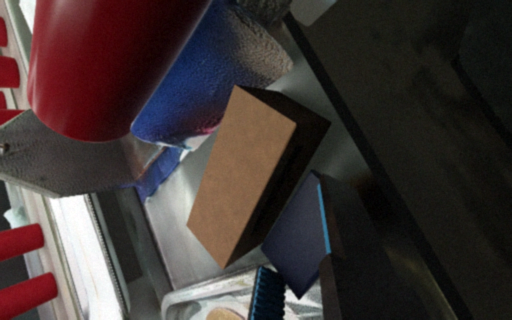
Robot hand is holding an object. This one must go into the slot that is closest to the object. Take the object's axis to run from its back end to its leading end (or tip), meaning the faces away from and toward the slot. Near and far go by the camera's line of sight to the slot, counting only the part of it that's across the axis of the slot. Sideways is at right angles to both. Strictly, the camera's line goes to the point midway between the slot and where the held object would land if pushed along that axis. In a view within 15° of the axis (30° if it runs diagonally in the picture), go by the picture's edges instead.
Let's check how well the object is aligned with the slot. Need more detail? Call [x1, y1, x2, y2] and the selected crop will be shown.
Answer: [200, 140, 380, 320]
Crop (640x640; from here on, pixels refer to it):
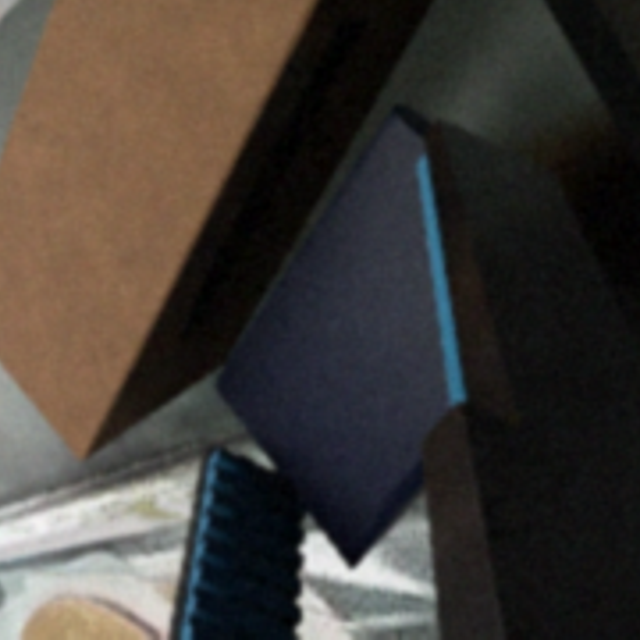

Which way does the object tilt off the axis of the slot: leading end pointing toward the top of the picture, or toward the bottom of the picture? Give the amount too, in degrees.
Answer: 6° up

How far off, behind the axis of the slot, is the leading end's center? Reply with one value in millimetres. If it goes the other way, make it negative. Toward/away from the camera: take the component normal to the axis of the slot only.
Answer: 7.4

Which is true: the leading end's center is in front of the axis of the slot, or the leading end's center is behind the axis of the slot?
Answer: Behind

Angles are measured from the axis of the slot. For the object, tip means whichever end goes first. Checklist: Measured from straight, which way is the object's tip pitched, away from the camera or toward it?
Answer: The tip is pitched 5° away from the camera.

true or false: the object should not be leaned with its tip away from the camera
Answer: true

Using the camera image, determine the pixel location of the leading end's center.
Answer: [296, 258]

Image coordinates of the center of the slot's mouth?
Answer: [258, 199]

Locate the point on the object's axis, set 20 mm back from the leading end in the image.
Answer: [383, 357]

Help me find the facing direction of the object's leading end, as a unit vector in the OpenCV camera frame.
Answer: [-0.59, -0.61, 0.53]

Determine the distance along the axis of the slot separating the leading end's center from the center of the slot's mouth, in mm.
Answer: 8.7

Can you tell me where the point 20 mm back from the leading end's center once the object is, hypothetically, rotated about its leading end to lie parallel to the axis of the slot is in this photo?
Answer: [395, 347]

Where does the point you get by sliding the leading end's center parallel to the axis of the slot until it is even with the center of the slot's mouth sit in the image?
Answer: [256, 224]
